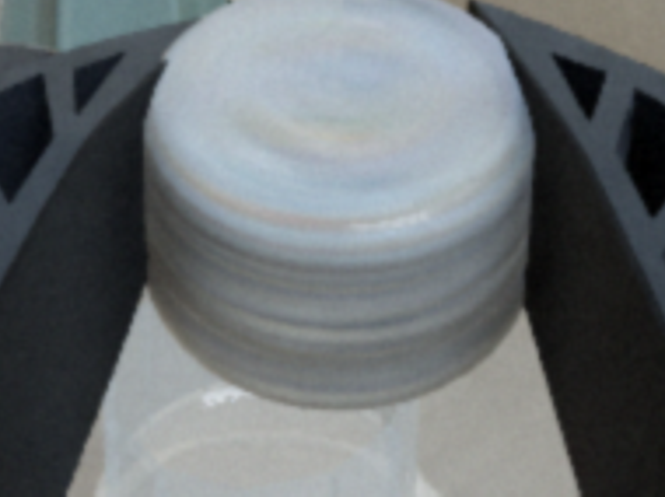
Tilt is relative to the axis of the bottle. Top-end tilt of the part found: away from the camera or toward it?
The top end is tilted 11° toward the camera.

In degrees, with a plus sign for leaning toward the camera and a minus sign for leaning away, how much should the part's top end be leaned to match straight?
-11°

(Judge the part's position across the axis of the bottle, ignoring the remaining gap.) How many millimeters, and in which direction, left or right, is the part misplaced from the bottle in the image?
8.5 mm, right

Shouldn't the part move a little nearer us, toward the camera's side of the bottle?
No

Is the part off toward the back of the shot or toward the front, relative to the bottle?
Toward the front

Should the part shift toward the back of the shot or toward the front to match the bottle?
Toward the back
